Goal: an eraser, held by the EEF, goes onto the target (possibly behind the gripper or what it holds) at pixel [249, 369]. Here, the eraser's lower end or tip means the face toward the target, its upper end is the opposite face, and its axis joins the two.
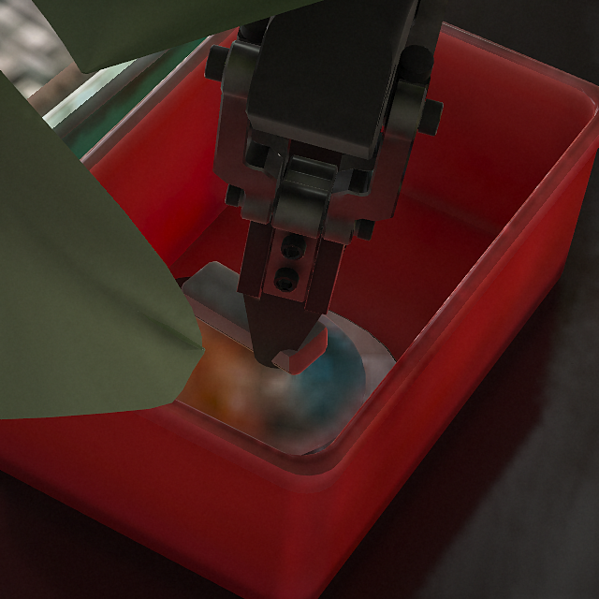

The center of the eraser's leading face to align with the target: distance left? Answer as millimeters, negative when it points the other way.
0.4
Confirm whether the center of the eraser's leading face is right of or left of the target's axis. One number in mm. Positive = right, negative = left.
0.4
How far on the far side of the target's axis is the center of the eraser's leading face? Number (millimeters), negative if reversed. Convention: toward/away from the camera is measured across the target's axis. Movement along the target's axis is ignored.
0.3
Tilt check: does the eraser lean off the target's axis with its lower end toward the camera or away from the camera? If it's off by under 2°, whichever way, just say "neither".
neither
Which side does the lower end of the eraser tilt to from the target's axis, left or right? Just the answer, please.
Right
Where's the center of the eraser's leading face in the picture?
(253,331)
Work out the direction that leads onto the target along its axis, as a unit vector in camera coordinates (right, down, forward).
[-0.06, 0.70, 0.71]
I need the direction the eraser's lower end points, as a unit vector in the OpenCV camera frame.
[-0.01, 0.71, 0.70]
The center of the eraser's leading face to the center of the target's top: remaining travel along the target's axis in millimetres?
13.0 mm
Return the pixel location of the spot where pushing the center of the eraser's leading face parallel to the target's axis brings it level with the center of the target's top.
(251,368)
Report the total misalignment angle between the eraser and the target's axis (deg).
3°
